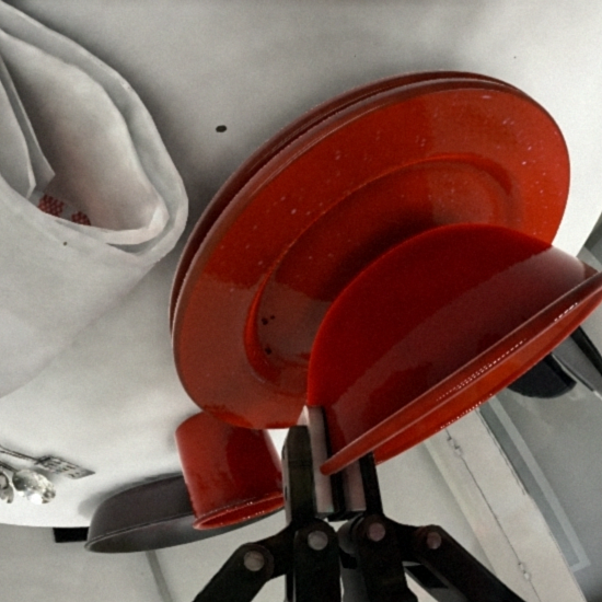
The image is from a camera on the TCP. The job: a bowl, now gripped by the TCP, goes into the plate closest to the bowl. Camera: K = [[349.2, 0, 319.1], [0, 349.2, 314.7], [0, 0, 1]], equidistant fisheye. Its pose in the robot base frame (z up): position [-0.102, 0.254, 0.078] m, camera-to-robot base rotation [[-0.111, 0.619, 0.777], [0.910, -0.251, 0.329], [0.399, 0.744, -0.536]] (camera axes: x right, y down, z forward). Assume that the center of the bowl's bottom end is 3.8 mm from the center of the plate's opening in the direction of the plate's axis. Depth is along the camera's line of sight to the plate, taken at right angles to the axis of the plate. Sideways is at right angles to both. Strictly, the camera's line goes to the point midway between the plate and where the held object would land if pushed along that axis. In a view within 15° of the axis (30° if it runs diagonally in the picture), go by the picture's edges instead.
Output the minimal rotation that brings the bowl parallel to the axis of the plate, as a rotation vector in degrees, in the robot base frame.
[2, -3, 0]
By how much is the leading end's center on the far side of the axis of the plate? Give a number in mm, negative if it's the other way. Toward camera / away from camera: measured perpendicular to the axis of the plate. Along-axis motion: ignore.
-25.7
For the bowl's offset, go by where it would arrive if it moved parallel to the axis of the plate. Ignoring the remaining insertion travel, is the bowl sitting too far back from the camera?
No.
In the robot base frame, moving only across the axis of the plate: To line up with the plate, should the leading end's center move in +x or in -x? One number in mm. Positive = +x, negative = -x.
16.5
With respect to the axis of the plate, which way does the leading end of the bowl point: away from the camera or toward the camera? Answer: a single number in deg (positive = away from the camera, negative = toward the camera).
-3.7
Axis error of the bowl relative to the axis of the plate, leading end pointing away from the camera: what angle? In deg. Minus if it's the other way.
-3.7
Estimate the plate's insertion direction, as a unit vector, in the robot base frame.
[0.00, 0.00, -1.00]
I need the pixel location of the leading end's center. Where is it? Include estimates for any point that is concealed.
(405, 296)
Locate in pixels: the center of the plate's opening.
(422, 303)
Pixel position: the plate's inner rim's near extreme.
(320, 167)
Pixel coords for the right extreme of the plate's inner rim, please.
(566, 189)
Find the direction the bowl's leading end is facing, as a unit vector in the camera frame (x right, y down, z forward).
[-0.43, -0.76, 0.48]
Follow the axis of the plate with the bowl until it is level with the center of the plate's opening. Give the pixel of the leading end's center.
(401, 291)
